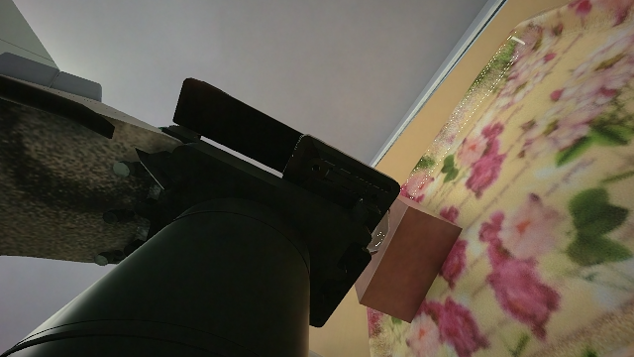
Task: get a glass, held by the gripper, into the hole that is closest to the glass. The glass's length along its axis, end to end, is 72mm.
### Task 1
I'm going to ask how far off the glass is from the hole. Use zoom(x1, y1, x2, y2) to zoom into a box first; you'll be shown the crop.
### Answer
zoom(350, 170, 480, 300)
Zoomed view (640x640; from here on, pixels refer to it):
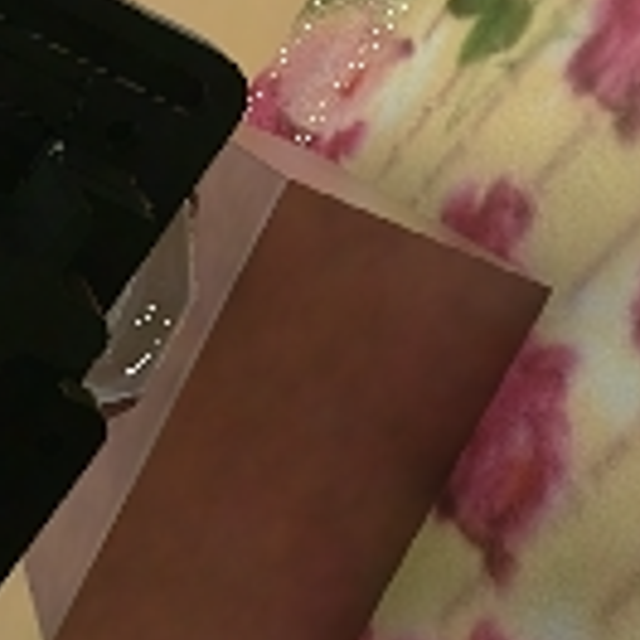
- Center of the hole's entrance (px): [121, 293]
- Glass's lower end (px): [107, 283]
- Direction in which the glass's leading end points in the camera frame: [0.87, 0.38, 0.33]
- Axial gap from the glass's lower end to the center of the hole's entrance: 6 mm
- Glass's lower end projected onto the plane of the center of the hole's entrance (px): [138, 296]
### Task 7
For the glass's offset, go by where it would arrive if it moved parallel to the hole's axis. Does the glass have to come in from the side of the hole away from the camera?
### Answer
No
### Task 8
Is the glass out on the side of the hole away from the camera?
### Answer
No
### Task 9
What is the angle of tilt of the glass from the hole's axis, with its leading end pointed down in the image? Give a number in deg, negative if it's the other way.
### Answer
-1
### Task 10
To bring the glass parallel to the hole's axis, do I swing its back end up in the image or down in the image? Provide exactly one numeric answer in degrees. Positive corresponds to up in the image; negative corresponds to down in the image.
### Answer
1
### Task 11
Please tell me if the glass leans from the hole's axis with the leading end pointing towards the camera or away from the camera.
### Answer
Away
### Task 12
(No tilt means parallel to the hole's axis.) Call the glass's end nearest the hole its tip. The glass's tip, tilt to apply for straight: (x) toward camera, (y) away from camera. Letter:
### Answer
x
